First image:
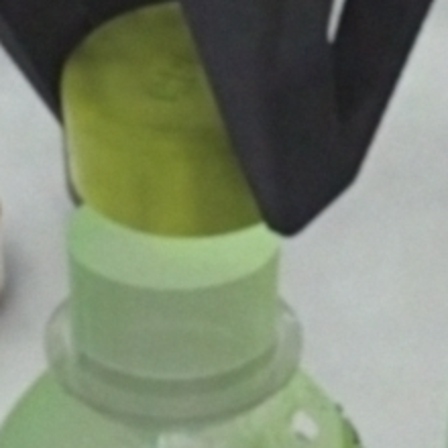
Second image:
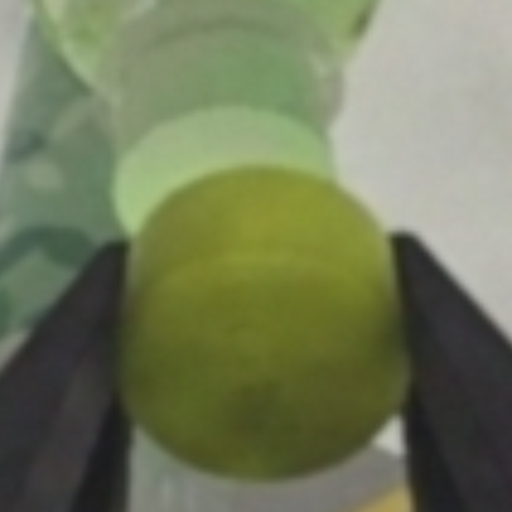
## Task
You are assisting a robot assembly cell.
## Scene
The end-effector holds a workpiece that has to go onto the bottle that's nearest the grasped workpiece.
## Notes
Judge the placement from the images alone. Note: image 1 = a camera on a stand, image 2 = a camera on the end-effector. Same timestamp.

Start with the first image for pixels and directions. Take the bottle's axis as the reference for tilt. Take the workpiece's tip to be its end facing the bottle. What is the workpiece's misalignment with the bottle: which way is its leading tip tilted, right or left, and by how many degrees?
Right, 2 degrees
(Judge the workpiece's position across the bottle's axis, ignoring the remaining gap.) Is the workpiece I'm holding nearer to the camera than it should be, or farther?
It's farther than it should be.
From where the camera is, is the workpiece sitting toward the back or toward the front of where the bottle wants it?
back
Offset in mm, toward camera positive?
-8 mm
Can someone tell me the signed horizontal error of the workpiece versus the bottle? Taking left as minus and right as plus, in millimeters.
+3 mm
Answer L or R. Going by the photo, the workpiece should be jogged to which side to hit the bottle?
L
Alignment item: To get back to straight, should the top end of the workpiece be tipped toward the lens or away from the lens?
The top end should be tipped 10° away from the lens.
